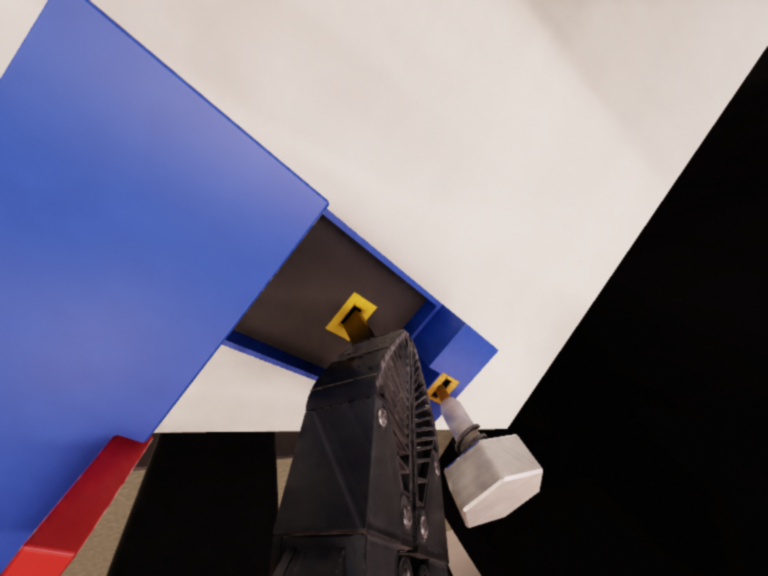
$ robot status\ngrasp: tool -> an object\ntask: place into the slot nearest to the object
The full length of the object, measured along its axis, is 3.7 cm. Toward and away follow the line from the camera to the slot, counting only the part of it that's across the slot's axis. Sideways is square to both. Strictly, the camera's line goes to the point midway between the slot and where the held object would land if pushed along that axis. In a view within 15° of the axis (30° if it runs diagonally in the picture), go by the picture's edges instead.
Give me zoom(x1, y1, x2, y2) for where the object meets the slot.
zoom(320, 260, 420, 360)
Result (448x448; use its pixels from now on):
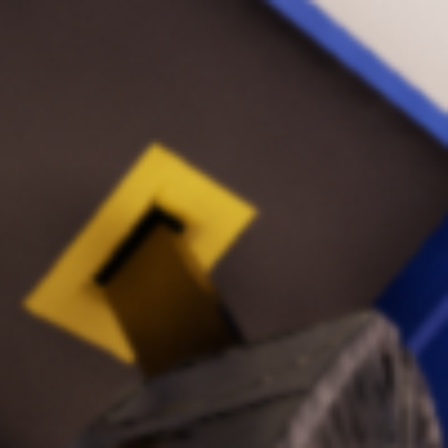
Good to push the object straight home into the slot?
Yes. It's lined up and straight, so slide it straight in.
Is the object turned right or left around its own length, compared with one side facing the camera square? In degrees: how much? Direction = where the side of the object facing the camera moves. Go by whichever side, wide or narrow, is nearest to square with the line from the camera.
24 degrees left
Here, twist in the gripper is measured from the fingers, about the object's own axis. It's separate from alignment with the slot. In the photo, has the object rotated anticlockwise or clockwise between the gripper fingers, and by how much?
It has rotated 14° anticlockwise between the fingers.
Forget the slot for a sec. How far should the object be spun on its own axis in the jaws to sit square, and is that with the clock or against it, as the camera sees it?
14 degrees with the clock
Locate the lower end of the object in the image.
[143, 264]
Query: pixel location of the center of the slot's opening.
[142, 258]
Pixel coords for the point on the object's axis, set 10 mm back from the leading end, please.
[167, 307]
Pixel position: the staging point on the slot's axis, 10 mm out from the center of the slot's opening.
[165, 299]
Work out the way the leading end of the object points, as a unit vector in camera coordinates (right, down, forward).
[-0.38, -0.41, 0.83]
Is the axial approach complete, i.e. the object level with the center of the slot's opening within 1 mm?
Yes
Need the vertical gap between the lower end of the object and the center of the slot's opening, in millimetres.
0.7
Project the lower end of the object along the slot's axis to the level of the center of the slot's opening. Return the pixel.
[142, 262]
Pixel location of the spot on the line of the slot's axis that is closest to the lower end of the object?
[144, 260]
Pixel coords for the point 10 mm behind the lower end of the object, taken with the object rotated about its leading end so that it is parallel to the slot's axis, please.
[166, 307]
